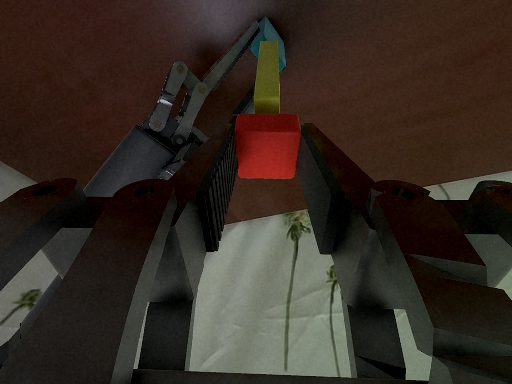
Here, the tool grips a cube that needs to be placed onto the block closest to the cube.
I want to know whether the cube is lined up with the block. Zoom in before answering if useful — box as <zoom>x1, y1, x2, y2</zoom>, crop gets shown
<zoom>220, 80, 320, 180</zoom>
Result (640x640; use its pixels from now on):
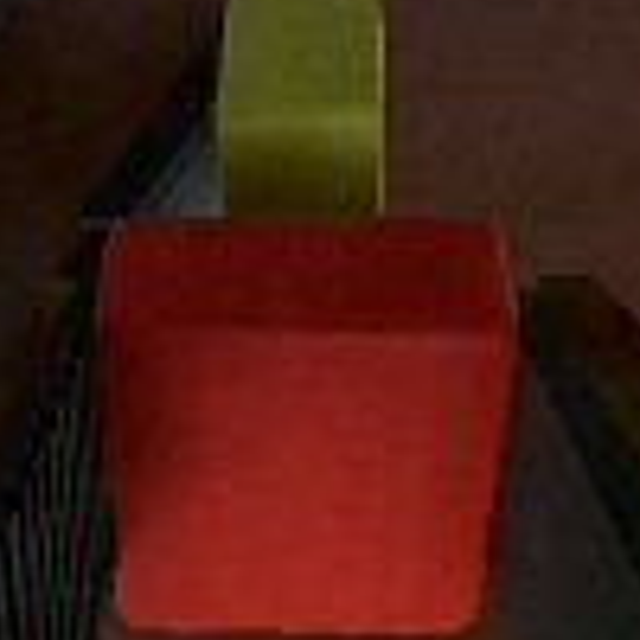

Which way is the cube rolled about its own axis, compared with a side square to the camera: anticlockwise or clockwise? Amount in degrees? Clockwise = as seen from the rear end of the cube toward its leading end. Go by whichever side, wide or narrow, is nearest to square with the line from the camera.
Clockwise, 2°

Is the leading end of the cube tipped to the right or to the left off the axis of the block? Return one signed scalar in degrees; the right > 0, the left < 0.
-1

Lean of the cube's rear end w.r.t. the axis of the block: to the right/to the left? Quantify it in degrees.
Right, 1°

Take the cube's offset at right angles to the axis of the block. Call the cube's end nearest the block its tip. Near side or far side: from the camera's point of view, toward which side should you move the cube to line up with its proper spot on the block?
Near side

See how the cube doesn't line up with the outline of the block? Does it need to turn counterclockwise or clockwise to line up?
counterclockwise

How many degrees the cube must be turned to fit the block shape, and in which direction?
2° counterclockwise
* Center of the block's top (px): (300, 277)
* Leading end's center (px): (300, 377)
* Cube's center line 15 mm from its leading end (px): (300, 498)
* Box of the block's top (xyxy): [212, 114, 387, 412]
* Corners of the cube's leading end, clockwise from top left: (105, 209), (507, 211), (461, 515), (132, 511)
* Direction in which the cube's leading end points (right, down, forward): [0.03, -0.77, 0.64]
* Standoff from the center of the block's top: 9.3 mm
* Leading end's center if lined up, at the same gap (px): (299, 342)
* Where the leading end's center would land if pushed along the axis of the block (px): (301, 311)
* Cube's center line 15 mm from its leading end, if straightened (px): (298, 498)
